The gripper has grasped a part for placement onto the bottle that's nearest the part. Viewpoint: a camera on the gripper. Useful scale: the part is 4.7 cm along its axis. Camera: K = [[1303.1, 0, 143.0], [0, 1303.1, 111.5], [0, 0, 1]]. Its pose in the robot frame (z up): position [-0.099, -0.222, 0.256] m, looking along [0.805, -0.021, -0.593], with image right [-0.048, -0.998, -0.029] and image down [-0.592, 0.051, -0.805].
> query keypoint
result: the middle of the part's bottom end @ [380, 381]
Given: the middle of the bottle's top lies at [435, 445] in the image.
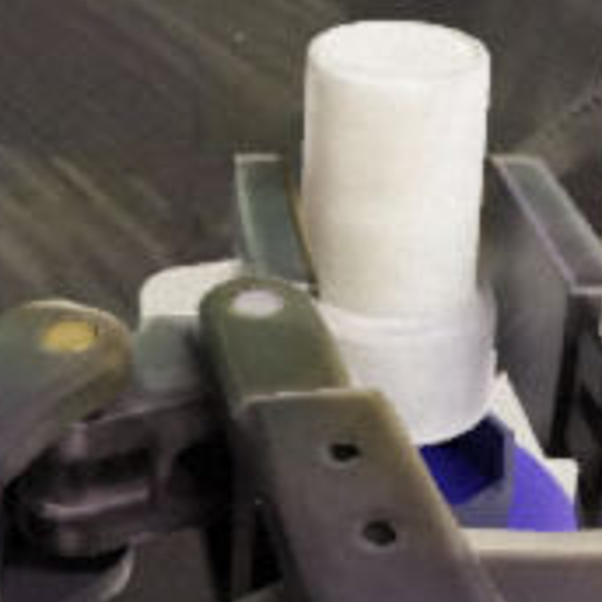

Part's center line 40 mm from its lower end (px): [396, 102]
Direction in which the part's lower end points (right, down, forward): [0.02, 0.92, 0.38]
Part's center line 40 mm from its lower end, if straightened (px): [408, 143]
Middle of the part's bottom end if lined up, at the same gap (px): [448, 367]
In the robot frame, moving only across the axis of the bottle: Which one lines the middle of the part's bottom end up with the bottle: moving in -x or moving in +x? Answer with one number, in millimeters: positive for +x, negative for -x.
1.8
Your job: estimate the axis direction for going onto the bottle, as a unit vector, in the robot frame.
[0.00, 0.00, -1.00]
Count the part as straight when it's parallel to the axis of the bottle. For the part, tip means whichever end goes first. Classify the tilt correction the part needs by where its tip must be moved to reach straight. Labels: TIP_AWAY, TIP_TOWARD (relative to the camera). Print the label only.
TIP_AWAY
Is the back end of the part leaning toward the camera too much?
No
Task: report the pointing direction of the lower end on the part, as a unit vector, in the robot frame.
[-0.24, 0.02, -0.97]
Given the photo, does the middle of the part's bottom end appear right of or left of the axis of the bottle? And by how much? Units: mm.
Left, 8.4 mm
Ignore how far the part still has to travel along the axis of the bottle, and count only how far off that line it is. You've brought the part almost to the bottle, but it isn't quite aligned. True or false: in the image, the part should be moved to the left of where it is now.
False
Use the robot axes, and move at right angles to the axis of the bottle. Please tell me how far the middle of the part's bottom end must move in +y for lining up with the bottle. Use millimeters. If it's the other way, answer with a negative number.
-9.4
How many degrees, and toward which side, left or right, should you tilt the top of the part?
3 degrees, right
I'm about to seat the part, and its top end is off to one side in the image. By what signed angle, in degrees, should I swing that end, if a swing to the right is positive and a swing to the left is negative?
3°
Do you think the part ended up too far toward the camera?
Yes
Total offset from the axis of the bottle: 9.6 mm
